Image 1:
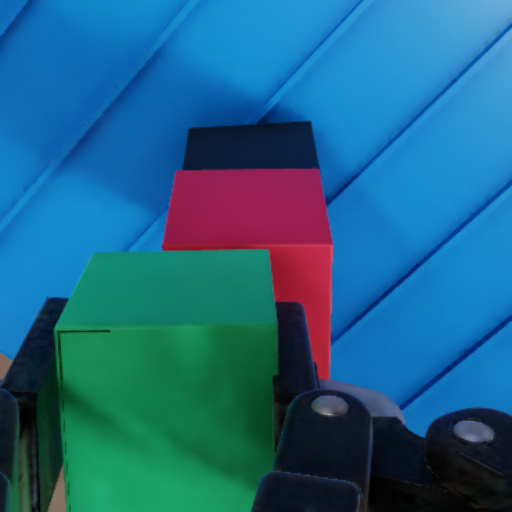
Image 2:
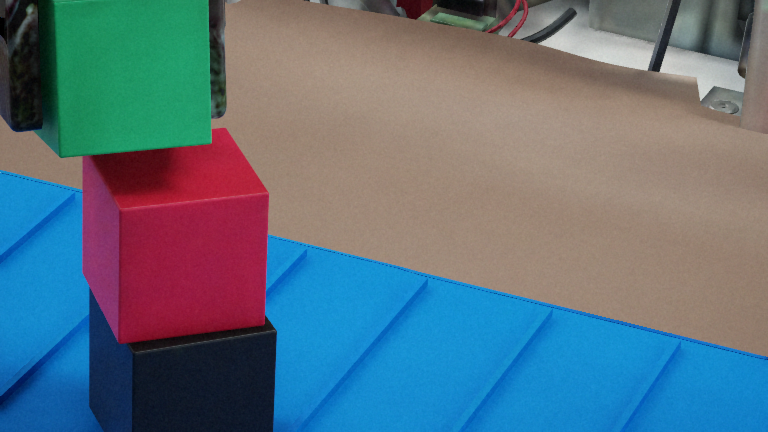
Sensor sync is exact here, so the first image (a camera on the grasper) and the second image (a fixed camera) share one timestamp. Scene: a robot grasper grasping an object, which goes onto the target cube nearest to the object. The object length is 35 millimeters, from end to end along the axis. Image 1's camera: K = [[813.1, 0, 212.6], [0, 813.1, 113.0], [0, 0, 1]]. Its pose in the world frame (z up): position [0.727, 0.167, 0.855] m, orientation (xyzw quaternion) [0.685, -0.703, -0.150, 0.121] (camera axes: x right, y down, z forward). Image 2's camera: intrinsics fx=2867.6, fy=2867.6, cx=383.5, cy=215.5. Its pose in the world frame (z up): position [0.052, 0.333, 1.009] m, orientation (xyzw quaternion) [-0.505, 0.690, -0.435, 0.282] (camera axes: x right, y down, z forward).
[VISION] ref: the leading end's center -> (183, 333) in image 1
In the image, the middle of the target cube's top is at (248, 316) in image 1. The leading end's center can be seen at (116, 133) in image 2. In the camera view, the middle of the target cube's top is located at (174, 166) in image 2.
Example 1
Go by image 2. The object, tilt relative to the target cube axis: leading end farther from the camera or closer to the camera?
closer
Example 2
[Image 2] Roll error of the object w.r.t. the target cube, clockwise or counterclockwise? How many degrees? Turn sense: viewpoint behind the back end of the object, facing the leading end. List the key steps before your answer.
Across its leading end, its midline runs from (41, 140) to (190, 127)
Matched to the target cube, that would run from (41, 140) to (190, 127)
So it's rolled about 0°
So: 0°
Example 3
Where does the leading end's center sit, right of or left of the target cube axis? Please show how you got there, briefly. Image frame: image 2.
Leading end at (116, 133), target cube at (174, 166)
Gap along the axis ≈ 8.8 mm
Pushed straight on, it lands at (116, 168)
Its miss has a component of 58.1 px left
Scale that way ≈ 4.35 px/mm
Offset = 58.1 / 4.35 = 13.4 mm
So: left
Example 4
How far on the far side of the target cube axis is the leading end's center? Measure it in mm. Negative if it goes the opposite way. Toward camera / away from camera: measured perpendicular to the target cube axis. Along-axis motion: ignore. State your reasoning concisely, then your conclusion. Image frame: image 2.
Image 2: leading end at (116, 133), target cube at (174, 166)
Image 1: leading end at (183, 333), target cube at (248, 316)
Let g be the gap along the axis, d the offset away from image 2's camera, and s the offset to the right in image 2
s ≈ -13.4 mm
In image 2 it looks 7.2 mm out along the axis: 0.89 g + 0.45 d + 0.01 s = 7.2
In image 1 it looks 3.4 mm out along the axis: 0.59 g - 0.78 d + 0.21 s = 3.4
Solving: g = 8.9 mm, d = -1.3 mm
So: -1.3
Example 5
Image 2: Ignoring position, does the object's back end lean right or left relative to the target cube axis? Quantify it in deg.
left, 2°
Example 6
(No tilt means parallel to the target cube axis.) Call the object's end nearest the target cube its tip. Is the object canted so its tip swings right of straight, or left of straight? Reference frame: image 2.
Right
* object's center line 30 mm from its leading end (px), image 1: (171, 411)
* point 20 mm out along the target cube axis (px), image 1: (249, 380)
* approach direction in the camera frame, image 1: [0.04, -0.38, 0.93]
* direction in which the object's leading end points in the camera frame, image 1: [0.03, -0.17, 0.99]
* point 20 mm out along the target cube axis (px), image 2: (176, 88)
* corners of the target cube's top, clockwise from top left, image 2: (81, 141), (226, 126), (270, 192), (119, 209)
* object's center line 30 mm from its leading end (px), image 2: (112, 5)
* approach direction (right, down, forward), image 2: [-0.05, 0.89, 0.46]
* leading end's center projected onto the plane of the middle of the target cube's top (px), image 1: (186, 307)
